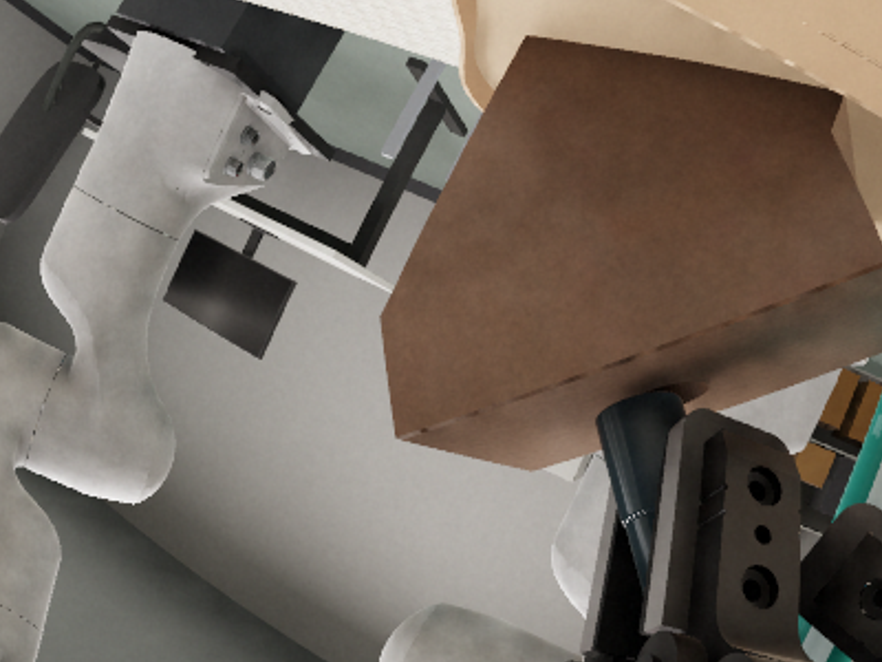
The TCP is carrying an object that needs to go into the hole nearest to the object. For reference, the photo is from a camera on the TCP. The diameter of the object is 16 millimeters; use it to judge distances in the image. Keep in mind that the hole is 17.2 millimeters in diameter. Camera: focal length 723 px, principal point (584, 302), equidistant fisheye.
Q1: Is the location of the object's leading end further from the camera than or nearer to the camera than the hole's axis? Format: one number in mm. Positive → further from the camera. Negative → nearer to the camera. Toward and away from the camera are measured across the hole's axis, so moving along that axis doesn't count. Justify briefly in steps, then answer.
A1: Leading end at (638, 410), hole at (665, 398)
Gap along the axis ≈ 3.1 mm
Pushed straight in, it lands at (634, 394)
Its miss has a component of 11.9 px nearer to the camera
Scale that way ≈ 1.44 px/mm
Offset = 11.9 / 1.44 = 8.3 mm
So: -8.3

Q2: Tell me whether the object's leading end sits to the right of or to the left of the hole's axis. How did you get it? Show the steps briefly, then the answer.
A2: Leading end at (638, 410), hole at (665, 398)
Gap along the axis ≈ 3.1 mm
Pushed straight in, it lands at (634, 394)
Its miss has a component of 29.3 px to the left
Scale that way ≈ 5.44 px/mm
Offset = 29.3 / 5.44 = 5.4 mm
So: left

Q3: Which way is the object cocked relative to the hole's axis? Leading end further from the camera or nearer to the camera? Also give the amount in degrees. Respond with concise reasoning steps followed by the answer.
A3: If it were straight, the object would be seen about 75° from end-on
It's seen about 69° from end-on
Its rear end leans 75 - 69 = 6° nearer to the camera, so its leading end points further from the camera
So: further, 6°
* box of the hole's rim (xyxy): [621, 381, 709, 414]
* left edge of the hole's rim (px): (621, 410)
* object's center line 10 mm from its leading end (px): (652, 462)
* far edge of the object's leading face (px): (643, 425)
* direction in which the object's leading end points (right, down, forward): [-0.22, -0.84, 0.50]
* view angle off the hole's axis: 75°
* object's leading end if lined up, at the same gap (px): (669, 413)
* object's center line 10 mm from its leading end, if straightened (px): (652, 464)
